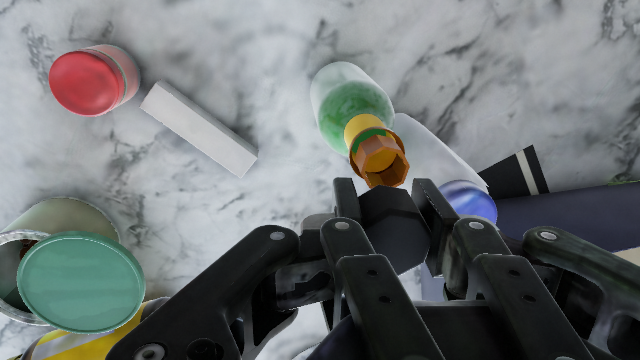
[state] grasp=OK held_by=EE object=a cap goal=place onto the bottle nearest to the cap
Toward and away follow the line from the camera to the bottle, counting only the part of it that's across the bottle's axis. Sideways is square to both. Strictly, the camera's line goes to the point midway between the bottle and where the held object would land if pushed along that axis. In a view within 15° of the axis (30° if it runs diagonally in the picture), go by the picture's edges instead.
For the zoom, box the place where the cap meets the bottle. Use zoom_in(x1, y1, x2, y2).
zoom_in(280, 90, 450, 260)
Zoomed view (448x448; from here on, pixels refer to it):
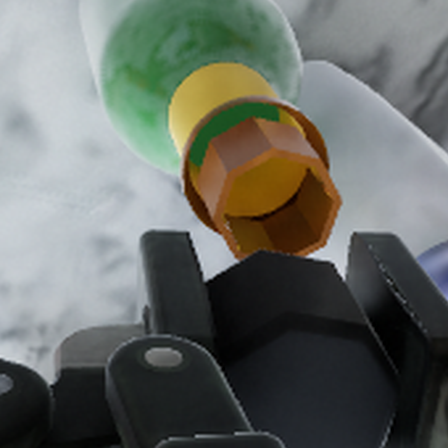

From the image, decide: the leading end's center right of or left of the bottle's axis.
left

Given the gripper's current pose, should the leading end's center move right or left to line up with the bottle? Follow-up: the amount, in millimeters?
right, 9.4 mm

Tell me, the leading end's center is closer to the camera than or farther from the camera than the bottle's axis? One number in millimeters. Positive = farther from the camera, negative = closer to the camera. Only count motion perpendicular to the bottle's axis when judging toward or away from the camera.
1.4

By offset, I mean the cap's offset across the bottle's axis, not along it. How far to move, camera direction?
1.4 mm toward the camera.

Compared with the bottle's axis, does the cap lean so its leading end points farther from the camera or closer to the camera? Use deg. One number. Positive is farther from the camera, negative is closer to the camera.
-0.9

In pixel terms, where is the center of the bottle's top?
[277, 210]

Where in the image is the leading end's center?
[269, 329]

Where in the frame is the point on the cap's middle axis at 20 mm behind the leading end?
[299, 404]

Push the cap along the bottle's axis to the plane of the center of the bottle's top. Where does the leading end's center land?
[230, 242]
